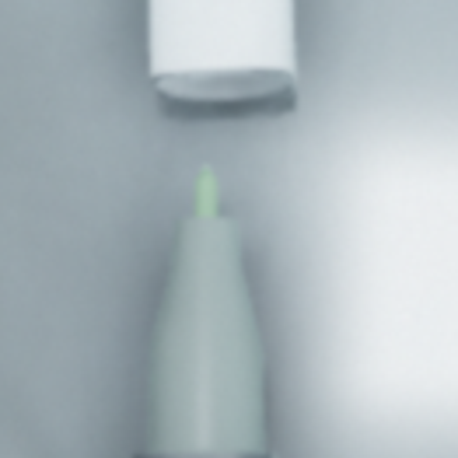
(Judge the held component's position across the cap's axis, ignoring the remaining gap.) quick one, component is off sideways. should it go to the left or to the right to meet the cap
to the right
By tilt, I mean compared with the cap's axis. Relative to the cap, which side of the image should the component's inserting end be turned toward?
Left
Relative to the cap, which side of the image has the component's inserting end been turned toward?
Right
